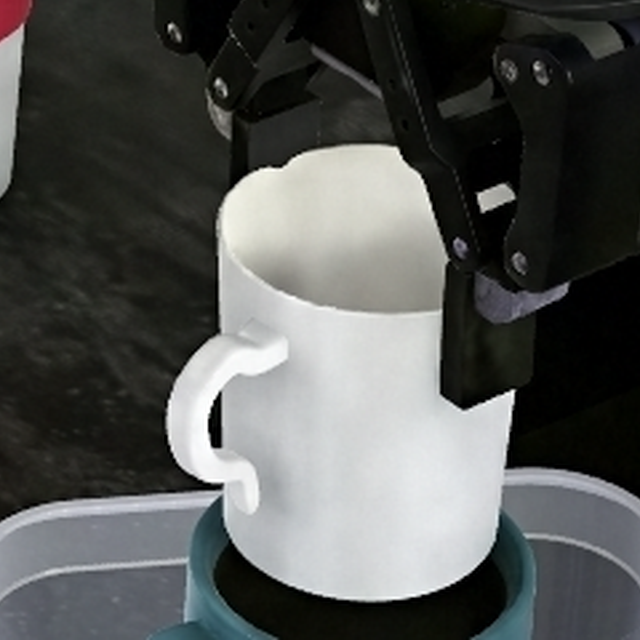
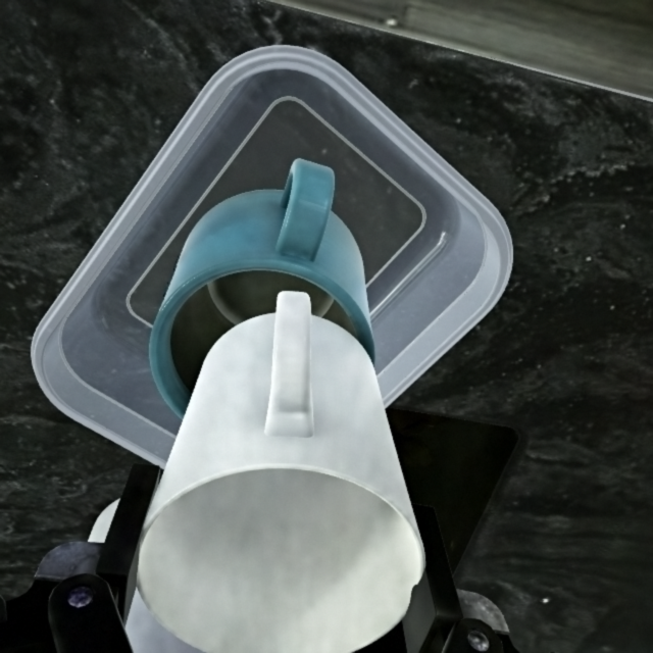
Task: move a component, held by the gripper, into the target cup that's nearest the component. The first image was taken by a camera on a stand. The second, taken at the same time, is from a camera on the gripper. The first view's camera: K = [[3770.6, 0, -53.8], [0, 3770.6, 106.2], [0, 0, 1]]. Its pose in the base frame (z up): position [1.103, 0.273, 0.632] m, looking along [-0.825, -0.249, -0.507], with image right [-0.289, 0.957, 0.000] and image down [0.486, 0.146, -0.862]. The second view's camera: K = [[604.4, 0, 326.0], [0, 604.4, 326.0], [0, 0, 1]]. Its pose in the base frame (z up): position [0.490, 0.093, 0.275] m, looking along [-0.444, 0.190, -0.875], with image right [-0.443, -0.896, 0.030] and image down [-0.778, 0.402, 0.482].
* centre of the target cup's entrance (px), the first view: [361, 557]
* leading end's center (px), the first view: [359, 517]
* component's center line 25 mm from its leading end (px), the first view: [364, 432]
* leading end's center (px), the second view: [288, 389]
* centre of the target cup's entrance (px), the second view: [263, 364]
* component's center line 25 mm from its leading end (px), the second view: [286, 432]
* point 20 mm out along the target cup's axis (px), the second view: [259, 396]
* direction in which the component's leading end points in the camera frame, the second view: [-0.03, -0.47, 0.88]
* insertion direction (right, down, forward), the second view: [-0.03, -0.48, 0.88]
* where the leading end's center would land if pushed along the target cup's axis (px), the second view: [288, 388]
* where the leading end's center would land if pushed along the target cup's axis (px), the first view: [359, 521]
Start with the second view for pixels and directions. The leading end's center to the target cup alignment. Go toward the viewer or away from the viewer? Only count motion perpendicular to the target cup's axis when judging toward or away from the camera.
toward
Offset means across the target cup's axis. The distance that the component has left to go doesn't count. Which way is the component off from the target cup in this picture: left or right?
right
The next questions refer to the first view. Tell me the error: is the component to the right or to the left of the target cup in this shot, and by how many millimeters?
To the left, 1.1 millimeters
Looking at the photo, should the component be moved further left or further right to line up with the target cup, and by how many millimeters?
Further right, 1.1 mm
